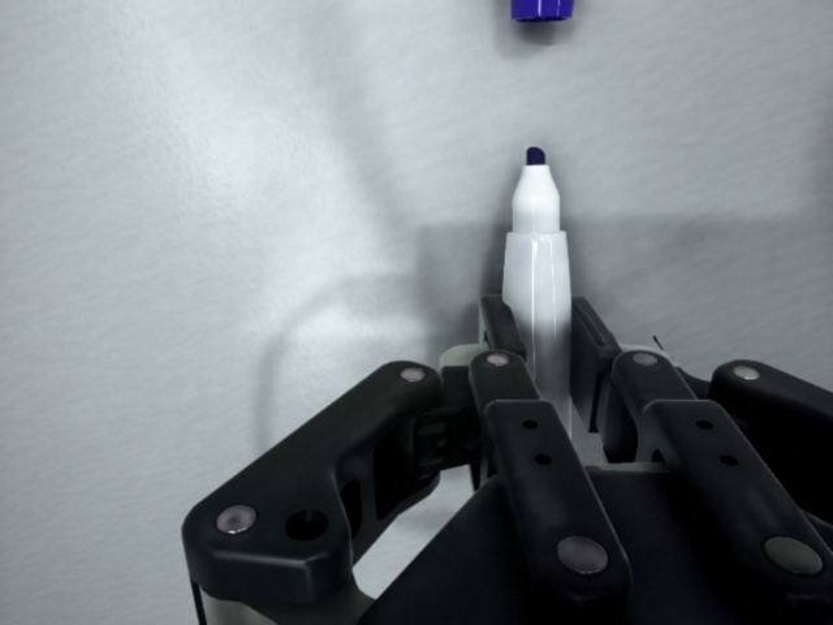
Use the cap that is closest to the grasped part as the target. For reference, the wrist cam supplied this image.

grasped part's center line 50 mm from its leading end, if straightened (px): (524, 328)

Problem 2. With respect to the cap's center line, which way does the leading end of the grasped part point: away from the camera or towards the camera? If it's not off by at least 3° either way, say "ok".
away

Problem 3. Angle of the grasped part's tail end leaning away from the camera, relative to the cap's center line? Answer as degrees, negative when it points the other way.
-10
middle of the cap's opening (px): (541, 19)
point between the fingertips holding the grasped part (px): (530, 327)
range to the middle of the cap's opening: 16.5 cm
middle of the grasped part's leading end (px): (534, 146)

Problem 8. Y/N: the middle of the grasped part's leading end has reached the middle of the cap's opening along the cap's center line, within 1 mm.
no
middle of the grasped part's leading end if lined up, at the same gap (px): (534, 146)

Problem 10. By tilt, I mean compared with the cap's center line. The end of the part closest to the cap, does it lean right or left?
It leans left.
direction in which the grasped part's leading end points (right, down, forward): [-0.04, -0.98, -0.17]

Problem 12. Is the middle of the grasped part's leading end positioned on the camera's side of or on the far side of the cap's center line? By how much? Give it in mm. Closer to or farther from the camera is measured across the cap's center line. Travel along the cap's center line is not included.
Hard to tell from this view: somewhere between 6.0 mm to the camera's side and 8.0 mm to the far side. I'd look again from closer, or from another side.
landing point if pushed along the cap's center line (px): (540, 19)
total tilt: 11°
